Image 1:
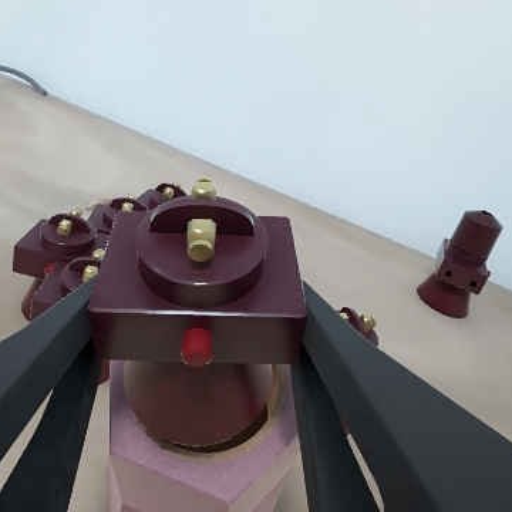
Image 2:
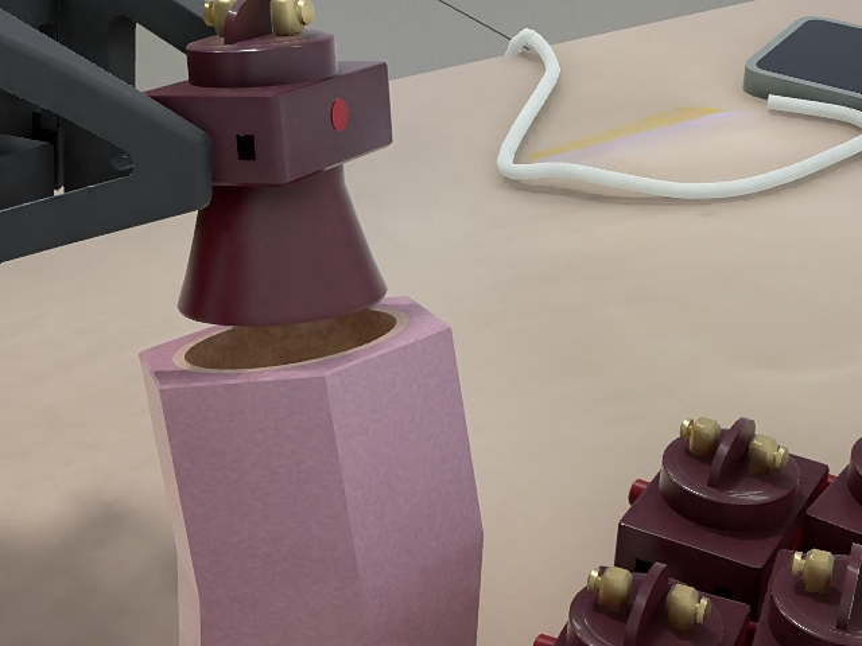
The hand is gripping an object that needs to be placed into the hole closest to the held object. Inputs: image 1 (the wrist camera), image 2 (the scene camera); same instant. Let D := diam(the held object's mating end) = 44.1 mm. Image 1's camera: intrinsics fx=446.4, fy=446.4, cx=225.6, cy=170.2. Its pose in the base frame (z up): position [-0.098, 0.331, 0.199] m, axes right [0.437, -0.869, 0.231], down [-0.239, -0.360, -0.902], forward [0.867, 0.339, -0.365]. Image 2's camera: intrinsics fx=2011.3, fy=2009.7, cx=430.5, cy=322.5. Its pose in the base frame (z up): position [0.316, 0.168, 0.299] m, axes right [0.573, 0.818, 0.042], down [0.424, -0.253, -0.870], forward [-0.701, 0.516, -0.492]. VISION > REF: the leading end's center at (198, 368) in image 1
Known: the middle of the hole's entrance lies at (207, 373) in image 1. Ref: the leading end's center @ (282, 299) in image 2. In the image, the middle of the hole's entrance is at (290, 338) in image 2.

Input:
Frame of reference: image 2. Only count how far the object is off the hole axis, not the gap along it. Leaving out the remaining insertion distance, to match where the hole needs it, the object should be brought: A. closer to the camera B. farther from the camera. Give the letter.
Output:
A
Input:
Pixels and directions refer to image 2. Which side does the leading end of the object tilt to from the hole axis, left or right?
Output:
left
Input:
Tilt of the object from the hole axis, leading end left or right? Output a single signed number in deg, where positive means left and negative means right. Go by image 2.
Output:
4.9
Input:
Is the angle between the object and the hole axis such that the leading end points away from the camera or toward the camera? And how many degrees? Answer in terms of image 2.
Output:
away, 1.7°
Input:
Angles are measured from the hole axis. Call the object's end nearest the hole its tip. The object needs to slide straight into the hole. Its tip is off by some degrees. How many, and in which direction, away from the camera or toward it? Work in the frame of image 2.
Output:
1.7 degrees, away from the camera.
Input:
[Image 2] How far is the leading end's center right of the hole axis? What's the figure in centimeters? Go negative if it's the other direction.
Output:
0.0
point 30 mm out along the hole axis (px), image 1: (212, 320)
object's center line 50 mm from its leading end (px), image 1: (201, 247)
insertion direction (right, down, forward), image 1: [-0.07, 0.77, 0.64]
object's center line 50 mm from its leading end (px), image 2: (262, 61)
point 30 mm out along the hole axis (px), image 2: (266, 198)
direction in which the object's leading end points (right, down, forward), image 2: [0.07, 0.97, 0.25]
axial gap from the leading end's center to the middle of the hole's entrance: 0.8 cm
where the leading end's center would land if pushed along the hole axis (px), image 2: (289, 334)
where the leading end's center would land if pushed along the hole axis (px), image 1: (197, 380)
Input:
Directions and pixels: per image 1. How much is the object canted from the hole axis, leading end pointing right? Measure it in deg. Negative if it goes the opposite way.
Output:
1.4
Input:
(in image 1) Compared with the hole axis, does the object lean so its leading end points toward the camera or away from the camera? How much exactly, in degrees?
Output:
toward, 5.0°
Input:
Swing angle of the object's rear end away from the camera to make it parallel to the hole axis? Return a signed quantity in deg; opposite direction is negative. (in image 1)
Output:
-5.0
